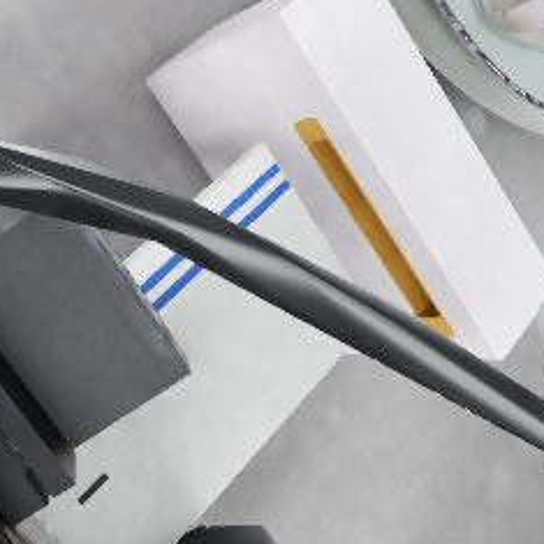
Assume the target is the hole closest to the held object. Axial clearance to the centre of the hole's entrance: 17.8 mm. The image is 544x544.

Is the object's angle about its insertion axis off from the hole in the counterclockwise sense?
No.
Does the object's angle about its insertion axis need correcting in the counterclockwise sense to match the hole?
Yes.
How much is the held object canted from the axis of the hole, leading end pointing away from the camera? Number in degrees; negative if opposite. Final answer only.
-1
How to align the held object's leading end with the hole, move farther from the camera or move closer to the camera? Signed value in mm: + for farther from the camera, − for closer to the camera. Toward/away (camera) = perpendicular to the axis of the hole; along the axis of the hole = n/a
7.8
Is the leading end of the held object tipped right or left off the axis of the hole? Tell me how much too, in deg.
0°
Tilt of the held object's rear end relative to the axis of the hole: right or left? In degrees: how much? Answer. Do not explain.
0°
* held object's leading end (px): [317, 232]
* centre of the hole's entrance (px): [375, 231]
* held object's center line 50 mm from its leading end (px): [186, 364]
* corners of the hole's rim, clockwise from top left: [306, 143], [326, 138], [442, 318], [420, 318]
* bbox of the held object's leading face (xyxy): [257, 144, 375, 315]
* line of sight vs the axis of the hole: 55°
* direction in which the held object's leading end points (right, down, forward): [0.67, -0.58, 0.47]
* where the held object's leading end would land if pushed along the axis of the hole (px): [357, 191]
